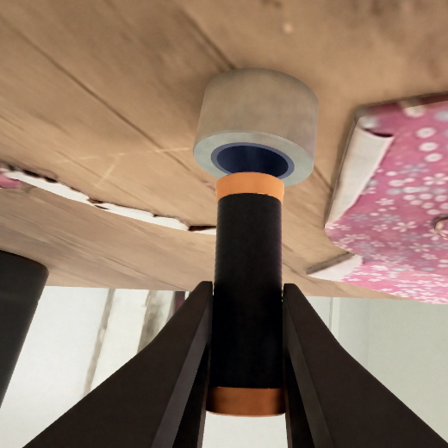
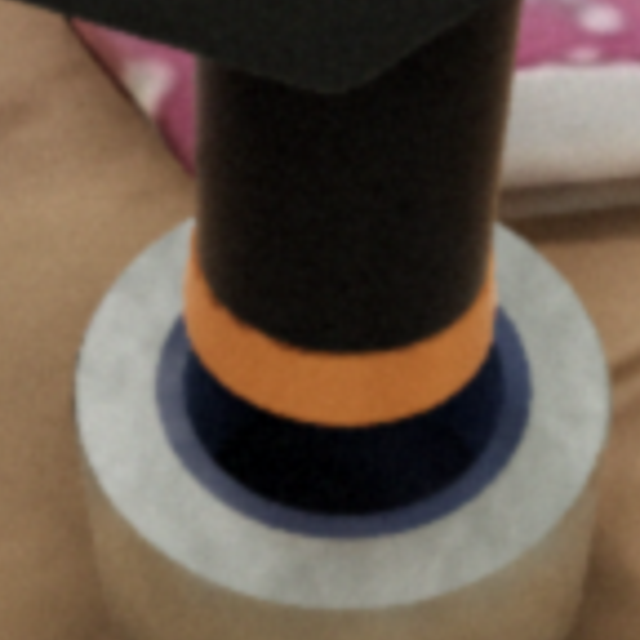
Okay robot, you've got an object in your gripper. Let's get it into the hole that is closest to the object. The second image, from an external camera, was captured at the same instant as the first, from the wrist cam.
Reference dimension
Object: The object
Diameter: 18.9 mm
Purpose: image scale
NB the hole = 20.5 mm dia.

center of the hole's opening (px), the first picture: (252, 163)

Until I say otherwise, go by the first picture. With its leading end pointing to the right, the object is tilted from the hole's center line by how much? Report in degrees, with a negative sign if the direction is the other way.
-6.9

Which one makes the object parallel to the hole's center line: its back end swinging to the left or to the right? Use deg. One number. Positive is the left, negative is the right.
6.9
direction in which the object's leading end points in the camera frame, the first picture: [0.02, -0.94, 0.35]
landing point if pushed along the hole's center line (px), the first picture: (253, 163)
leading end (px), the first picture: (249, 184)
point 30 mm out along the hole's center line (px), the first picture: (236, 266)
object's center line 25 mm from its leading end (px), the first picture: (248, 274)
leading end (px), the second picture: (340, 316)
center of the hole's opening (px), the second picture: (345, 381)

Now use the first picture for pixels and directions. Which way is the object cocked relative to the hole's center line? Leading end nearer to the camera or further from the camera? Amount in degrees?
2.8° nearer

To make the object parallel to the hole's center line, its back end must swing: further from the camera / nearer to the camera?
nearer
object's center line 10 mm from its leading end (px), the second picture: (347, 196)
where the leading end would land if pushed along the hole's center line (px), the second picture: (340, 379)

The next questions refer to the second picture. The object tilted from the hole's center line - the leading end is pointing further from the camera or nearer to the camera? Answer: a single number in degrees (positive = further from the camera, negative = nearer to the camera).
-7.0

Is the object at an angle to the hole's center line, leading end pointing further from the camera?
no
